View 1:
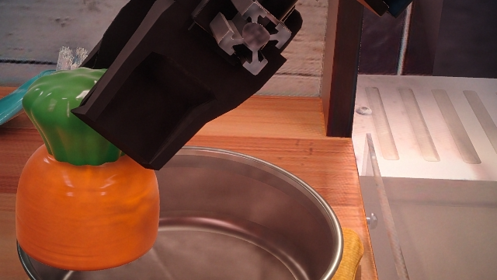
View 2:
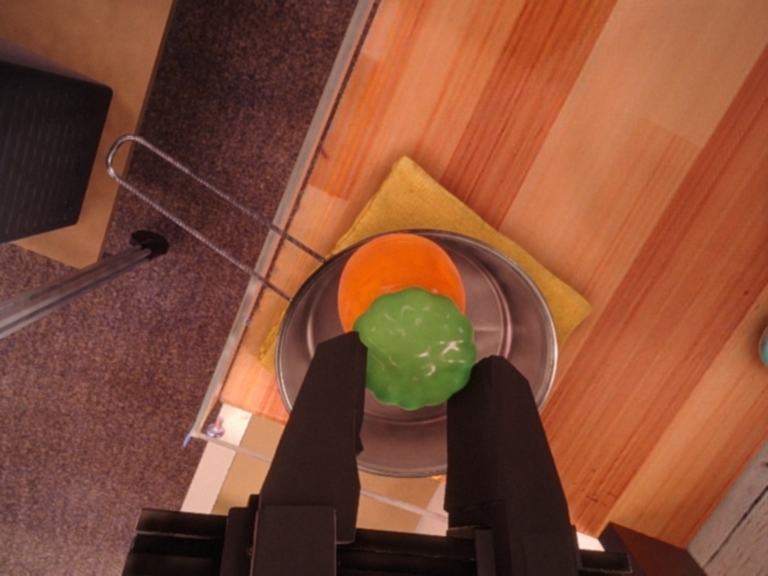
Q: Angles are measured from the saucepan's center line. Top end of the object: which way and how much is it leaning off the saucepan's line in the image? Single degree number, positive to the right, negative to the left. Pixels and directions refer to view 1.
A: 5.0°

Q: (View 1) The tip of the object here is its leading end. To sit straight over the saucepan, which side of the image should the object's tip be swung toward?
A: Right

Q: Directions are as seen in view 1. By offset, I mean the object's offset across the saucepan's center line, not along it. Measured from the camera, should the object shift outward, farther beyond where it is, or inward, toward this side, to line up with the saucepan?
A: Outward

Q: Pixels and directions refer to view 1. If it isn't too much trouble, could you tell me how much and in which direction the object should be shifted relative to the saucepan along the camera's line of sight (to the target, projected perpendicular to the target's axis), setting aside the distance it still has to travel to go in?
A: 14.1 mm away from the camera

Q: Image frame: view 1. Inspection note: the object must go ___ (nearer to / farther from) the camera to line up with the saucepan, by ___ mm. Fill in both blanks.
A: Farther from, 14.1 mm

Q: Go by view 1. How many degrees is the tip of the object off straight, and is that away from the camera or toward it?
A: 2.0°, toward the camera

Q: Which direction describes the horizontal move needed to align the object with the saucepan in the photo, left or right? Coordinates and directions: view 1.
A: Right

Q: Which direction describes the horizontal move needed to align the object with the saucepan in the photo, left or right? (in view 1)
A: Right
